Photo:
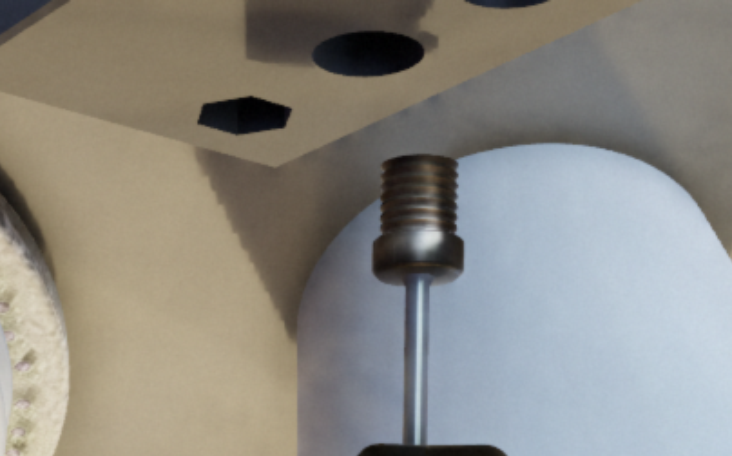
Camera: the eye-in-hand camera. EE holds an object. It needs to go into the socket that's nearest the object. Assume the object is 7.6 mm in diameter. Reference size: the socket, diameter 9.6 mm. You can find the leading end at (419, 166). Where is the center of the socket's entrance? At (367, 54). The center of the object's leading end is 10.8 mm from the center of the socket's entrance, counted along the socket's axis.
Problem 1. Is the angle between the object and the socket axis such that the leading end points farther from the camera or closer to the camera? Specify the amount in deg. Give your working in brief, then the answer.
If it were straight, the object would be seen about 69° from end-on
It's seen about 73° from end-on
Its rear end leans 73 - 69 = 4° farther from the camera, so its leading end points closer to the camera
Answer: Closer, 4 deg
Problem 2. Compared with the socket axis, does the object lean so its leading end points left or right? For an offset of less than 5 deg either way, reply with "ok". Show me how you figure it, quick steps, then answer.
Leading end at (419, 166)
20 mm back along its center line: (415, 399)
If it were straight, that would be at (418, 396)
The difference has a component of 2.6 px left
At about 12.25 px/mm, that's 2.6 / 12.25 = 0.2 mm
Its rear end leans asin(0.2 / 20) = 1° that way, so its leading end points right
Answer: ok
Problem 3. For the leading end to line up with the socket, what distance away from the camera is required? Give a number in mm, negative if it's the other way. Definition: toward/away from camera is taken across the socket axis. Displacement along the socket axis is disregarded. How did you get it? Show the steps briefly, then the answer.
Leading end at (419, 166), socket at (367, 54)
Gap along the axis ≈ 10.8 mm
Pushed straight in, it lands at (420, 45)
Its miss has a component of 7.3 px closer to the camera
Scale that way ≈ 4.82 px/mm
Offset = 7.3 / 4.82 = 1.5 mm
Answer: 1.5
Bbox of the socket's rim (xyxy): [311, 31, 424, 76]
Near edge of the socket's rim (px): (367, 31)
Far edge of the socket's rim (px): (368, 76)
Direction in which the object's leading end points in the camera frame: [0.04, -0.99, 0.11]
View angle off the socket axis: 66 deg
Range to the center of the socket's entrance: 18.8 cm
